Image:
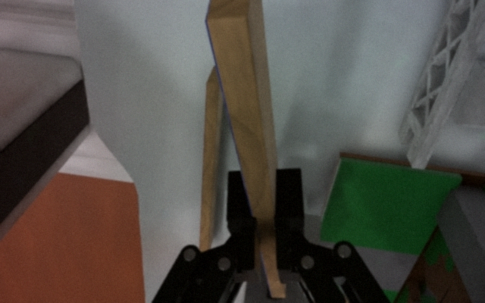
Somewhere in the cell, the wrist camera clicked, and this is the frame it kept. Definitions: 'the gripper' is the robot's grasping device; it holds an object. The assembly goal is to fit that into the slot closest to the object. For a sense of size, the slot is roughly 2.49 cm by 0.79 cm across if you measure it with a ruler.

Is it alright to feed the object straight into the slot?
Not yet. Tilt the object's rear end 9° right and 14° down in the image, pivoting on its leading end. Twist it 5° clockwise, as seen from its rear end. Then slide it straight in.
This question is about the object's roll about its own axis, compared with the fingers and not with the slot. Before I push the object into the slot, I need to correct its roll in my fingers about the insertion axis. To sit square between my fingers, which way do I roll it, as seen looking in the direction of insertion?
Counterclockwise
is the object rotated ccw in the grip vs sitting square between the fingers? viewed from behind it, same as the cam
no
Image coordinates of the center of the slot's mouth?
(276, 273)
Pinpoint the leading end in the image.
(278, 272)
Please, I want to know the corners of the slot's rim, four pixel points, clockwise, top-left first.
(271, 247), (286, 250), (281, 300), (266, 298)
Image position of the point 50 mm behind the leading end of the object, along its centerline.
(271, 227)
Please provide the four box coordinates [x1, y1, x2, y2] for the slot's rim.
[266, 247, 286, 300]
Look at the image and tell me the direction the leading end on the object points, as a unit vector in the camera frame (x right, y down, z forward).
[0.13, 0.59, 0.80]
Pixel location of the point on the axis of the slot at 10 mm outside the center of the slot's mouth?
(279, 272)
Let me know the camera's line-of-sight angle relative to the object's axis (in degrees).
19°
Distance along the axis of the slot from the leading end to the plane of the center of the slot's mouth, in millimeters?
Unclear when looking along the axis: roughly 0 to 17 mm. A side view would settle it.
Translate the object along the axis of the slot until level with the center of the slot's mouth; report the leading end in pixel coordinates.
(276, 274)
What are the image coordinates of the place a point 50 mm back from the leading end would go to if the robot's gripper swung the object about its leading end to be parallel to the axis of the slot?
(294, 261)
